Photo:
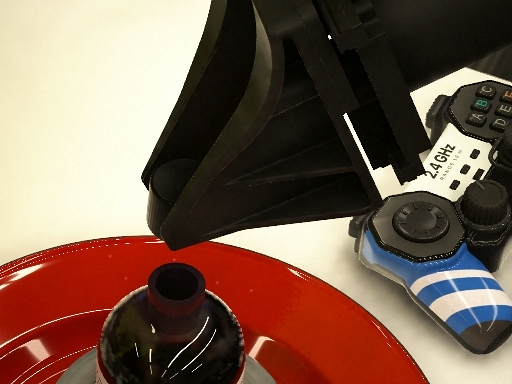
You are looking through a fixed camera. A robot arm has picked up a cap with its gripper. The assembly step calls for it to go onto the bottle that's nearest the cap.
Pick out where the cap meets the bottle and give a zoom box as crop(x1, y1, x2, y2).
crop(90, 150, 300, 360)
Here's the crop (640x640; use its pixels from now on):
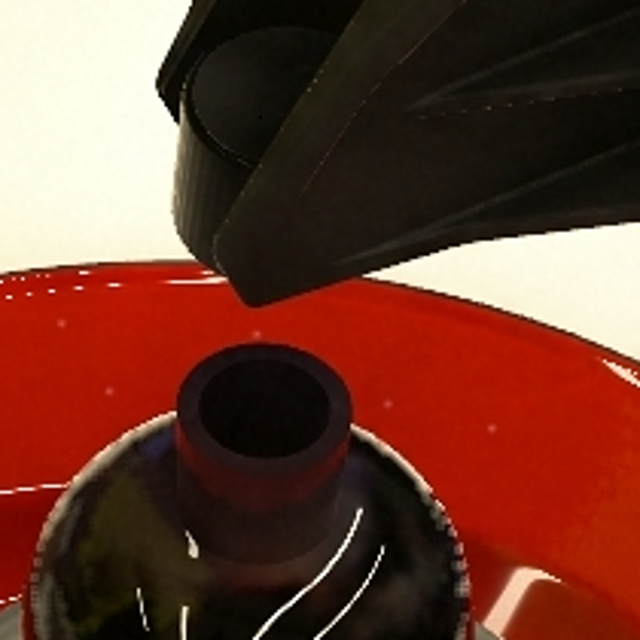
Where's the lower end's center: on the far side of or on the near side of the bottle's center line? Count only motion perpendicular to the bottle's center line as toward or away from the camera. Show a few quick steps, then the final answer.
Lower end at [279, 214], bottle at [264, 408]
Gap along the axis ≈ 26.0 mm
Pushed straight on, it lands at [270, 357]
Its miss has a component of 51.2 px to the far side
Scale that way ≈ 5.94 px/mm
Offset = 51.2 / 5.94 = 8.6 mm
Answer: Far side
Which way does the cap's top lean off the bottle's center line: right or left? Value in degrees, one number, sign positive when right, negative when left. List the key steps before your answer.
Lower end at [279, 214]
20 mm back along its center line: [289, 97]
If it were straight, that would be at [287, 98]
The difference has a component of 2.3 px right
At about 8.36 px/mm, that's 2.3 / 8.36 = 0.3 mm
Its top leans asin(0.3 / 20) = 1° that way, so its lower end points left
Answer: 1
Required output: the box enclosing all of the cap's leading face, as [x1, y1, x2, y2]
[170, 136, 388, 294]
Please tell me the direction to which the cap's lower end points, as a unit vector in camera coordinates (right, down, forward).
[-0.09, 0.71, 0.70]
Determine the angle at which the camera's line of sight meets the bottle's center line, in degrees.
42°
